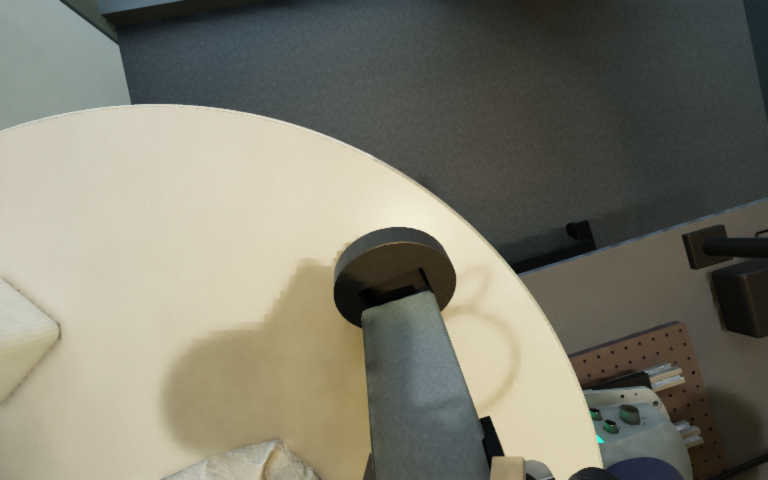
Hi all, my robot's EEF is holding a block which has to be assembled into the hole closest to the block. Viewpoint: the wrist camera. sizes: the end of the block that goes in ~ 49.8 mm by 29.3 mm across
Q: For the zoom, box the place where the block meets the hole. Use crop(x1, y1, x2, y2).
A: crop(250, 180, 550, 480)
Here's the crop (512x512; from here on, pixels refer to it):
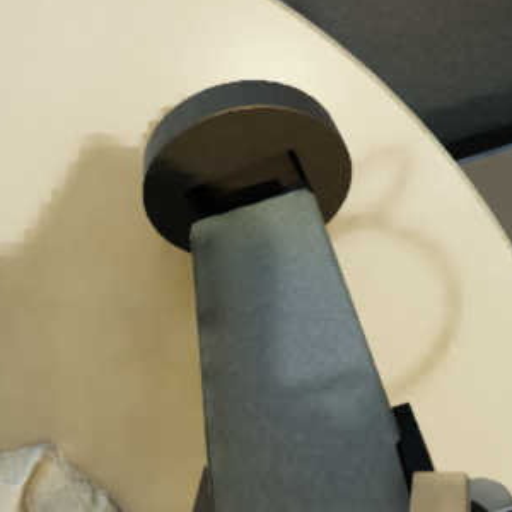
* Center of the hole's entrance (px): [249, 192]
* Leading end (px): [258, 225]
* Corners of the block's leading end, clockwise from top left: [193, 219], [305, 184], [320, 231], [215, 262]
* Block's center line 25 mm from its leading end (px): [270, 278]
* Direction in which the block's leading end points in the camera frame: [-0.12, -0.56, 0.82]
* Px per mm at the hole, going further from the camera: 1.6
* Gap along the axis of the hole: 22 mm
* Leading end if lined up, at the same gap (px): [258, 231]
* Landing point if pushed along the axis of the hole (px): [249, 186]
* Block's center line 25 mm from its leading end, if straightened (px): [270, 278]

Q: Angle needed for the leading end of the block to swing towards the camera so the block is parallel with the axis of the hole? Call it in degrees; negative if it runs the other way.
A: 1

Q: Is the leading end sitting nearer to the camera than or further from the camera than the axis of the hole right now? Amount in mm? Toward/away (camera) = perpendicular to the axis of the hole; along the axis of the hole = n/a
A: 4 mm nearer

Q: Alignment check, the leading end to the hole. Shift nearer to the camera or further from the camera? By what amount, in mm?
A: 4 mm further

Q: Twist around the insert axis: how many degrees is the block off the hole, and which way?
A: 6°, clockwise

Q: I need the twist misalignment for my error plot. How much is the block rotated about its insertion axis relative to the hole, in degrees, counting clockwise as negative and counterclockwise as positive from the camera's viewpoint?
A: -6°

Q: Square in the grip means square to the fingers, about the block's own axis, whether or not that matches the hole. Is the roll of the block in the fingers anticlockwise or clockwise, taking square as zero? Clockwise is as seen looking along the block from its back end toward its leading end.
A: Clockwise

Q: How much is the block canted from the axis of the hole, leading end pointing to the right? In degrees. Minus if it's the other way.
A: 1
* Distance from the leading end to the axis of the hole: 4 mm
